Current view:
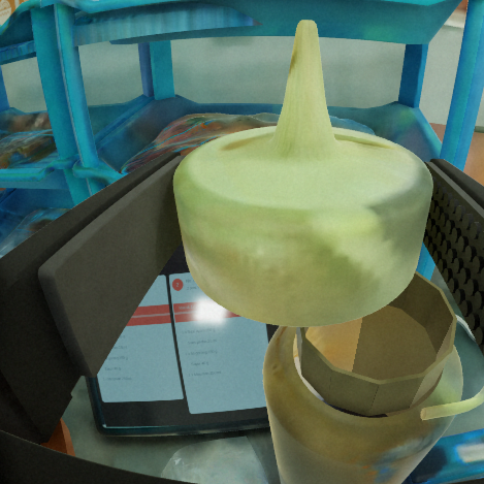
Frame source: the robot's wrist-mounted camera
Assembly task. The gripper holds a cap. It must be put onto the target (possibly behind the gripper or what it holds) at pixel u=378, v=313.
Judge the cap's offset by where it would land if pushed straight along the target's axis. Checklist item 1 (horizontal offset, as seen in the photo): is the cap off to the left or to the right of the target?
Left
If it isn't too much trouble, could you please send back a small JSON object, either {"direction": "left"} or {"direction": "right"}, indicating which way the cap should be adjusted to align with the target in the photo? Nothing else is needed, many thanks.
{"direction": "right"}
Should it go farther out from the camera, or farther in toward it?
Farther out from the camera, 7 mm.
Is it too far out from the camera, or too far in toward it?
Too far in toward the camera, 7 mm.
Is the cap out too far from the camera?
No
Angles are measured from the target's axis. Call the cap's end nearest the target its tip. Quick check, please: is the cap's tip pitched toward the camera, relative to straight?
Yes
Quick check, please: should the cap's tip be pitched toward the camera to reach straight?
No
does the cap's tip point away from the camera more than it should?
no
